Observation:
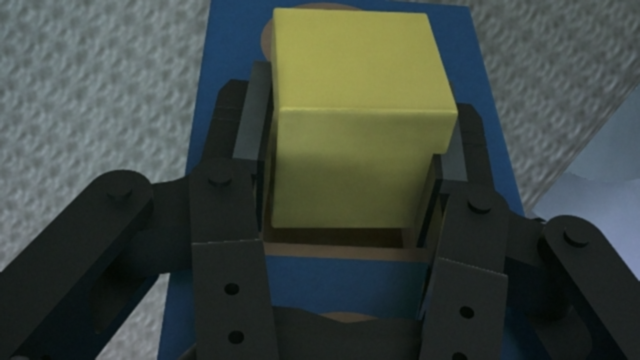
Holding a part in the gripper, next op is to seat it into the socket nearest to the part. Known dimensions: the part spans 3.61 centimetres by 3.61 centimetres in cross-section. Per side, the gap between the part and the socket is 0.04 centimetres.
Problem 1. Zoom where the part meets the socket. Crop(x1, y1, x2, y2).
crop(210, 10, 500, 300)
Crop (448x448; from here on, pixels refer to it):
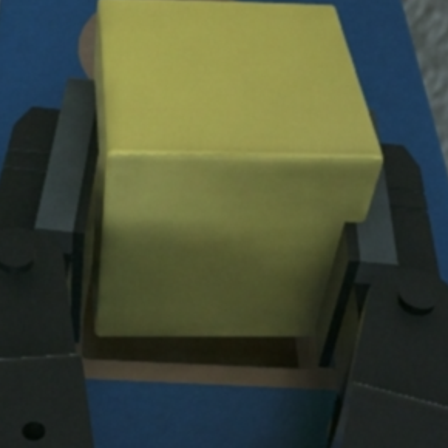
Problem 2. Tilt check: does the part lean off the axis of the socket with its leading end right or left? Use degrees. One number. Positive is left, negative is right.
-0.4
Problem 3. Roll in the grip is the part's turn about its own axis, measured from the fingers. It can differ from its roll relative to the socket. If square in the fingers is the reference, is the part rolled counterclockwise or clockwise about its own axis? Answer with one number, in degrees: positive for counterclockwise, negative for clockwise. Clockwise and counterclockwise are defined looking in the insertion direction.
7.7
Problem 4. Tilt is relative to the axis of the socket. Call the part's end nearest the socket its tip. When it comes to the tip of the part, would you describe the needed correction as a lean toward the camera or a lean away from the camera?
Away
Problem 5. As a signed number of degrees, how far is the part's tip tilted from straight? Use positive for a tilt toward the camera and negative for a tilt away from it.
+1.7°
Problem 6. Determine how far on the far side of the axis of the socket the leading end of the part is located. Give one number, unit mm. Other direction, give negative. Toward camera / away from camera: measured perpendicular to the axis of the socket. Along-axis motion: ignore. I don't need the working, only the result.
2
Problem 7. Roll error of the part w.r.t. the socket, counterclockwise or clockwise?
counterclockwise
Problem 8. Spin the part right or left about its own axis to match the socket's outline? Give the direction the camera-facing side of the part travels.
left
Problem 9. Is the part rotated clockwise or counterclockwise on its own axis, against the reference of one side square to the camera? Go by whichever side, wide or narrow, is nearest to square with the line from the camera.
counterclockwise
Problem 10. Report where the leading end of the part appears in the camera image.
[202, 253]
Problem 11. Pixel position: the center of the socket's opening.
[199, 273]
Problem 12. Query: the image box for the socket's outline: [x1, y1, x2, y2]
[81, 187, 324, 370]
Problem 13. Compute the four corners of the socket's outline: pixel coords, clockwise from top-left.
[89, 187], [301, 200], [324, 370], [81, 359]
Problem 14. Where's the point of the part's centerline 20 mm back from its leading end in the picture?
[217, 159]
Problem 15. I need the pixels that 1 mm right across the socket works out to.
6.2
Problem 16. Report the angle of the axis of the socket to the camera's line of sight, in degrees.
42.3
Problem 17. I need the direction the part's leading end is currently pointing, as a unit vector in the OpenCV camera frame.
[-0.09, 0.69, 0.72]
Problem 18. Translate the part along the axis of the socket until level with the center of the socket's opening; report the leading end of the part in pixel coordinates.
[200, 263]
